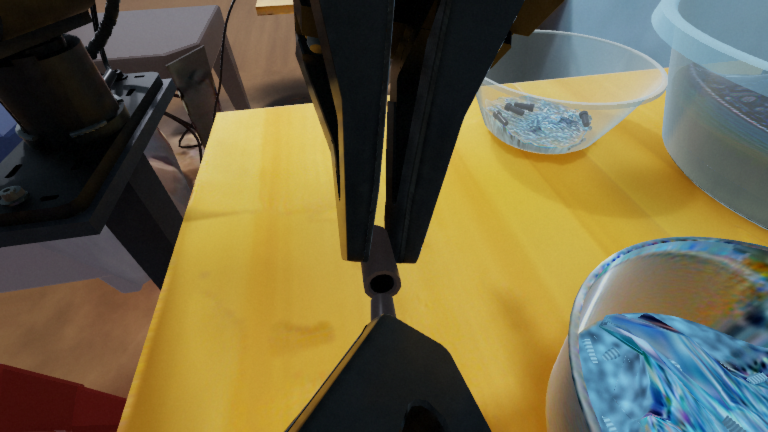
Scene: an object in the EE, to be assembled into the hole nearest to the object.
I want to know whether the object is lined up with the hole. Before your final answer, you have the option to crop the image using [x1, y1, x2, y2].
[330, 220, 430, 320]
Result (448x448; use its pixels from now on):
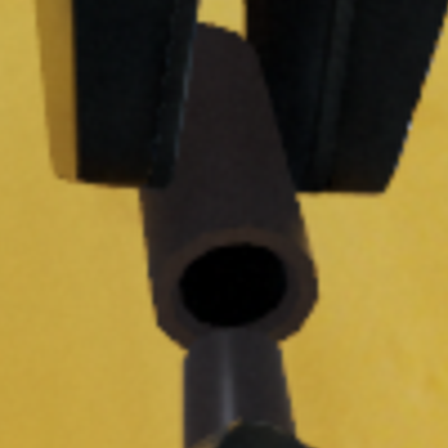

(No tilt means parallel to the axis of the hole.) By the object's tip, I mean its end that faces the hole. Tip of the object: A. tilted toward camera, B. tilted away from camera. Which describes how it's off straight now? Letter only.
A

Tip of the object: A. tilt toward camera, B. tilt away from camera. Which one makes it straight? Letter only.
B

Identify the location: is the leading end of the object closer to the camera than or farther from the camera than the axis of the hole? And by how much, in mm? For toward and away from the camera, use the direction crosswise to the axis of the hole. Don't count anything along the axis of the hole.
Closer, 2.9 mm

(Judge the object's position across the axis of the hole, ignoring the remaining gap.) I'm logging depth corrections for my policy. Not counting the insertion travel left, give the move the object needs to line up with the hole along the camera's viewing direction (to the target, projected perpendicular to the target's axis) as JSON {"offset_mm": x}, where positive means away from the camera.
{"offset_mm": 2.9}

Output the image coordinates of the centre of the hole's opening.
(236, 293)

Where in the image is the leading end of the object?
(232, 361)

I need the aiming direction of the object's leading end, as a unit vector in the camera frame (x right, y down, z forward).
[-0.08, -0.61, 0.79]

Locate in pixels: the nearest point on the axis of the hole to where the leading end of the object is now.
(254, 405)

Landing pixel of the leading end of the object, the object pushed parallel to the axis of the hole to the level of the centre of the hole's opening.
(216, 251)
